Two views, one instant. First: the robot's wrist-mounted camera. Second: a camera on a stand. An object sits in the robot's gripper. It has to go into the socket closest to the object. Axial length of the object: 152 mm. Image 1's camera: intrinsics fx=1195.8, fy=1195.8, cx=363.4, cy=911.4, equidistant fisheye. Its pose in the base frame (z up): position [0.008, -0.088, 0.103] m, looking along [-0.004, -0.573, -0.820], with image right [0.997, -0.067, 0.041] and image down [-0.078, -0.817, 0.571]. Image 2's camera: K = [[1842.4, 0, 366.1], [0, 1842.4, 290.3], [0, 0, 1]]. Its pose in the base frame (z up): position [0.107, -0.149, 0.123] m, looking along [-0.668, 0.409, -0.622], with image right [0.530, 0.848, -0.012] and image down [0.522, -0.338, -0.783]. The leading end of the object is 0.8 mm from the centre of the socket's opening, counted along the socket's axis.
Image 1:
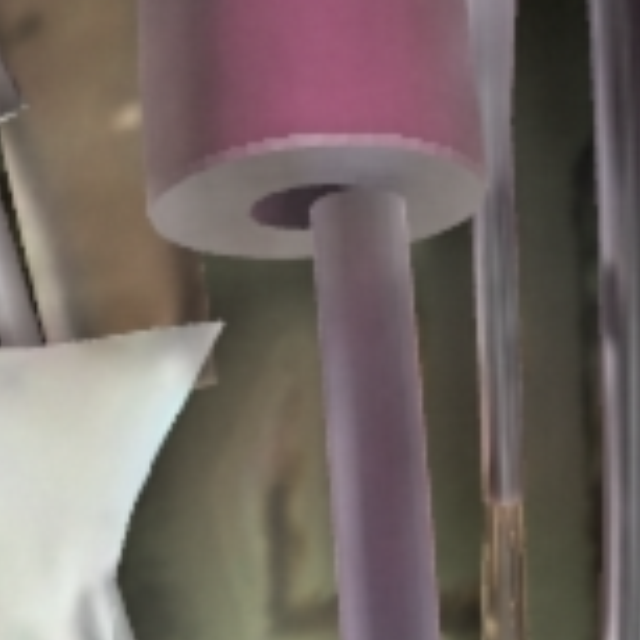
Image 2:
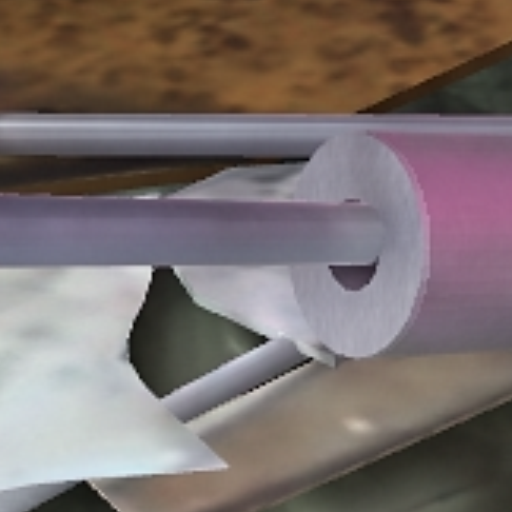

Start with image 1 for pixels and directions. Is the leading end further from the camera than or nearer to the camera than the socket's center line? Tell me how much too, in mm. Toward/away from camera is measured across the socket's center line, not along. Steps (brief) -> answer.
Image 1: leading end at (357, 205), socket at (318, 208)
Image 2: leading end at (365, 233), socket at (351, 245)
Let g be the gap along the axis, d the offset away from image 1's camera, and s the offset to the right in image 1
s ≈ 2.0 mm
In image 1 it looks 0.0 mm out along the axis: 0.94 g + 0.34 d - 0.01 s = 0.0
In image 2 it looks -0.8 mm across the axis (down is positive): 0.87 d + 0.5 s = -0.8
Solving: g = 0.8 mm, d = -2.1 mm
Final answer: Nearer, 2.1 mm

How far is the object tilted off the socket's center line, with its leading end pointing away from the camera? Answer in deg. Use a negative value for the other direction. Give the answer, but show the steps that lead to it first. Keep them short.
If it were straight, the object would be seen about 70° from end-on
It's seen about 69° from end-on
Its back end leans 70 - 69 = 1° nearer to the camera, so its leading end points further from the camera
Final answer: 1

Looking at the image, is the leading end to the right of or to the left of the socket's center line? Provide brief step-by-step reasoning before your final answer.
Leading end at (357, 205), socket at (318, 208)
Gap along the axis ≈ 0.8 mm
Pushed straight in, it lands at (356, 191)
Its miss has a component of 39.2 px to the right
Scale that way ≈ 19.24 px/mm
Offset = 39.2 / 19.24 = 2.0 mm
Final answer: Right

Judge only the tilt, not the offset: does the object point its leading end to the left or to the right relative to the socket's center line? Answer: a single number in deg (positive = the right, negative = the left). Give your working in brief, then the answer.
Leading end at (357, 205)
10 mm back along its center line: (373, 385)
If it were straight, that would be at (372, 386)
The difference has a component of 0.5 px to the right
At about 19.95 px/mm, that's 0.5 / 19.95 = 0.0 mm
Its back end leans asin(0.0 / 10) = 0° that way
Final answer: 0
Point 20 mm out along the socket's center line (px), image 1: (347, 568)
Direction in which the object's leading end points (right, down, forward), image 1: [-0.08, -0.97, -0.22]
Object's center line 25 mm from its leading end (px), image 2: (78, 234)
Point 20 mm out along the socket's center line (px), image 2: (129, 249)
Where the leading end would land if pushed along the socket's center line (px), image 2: (373, 233)

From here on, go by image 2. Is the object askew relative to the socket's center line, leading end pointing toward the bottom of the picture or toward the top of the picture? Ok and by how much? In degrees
Down, 1 deg
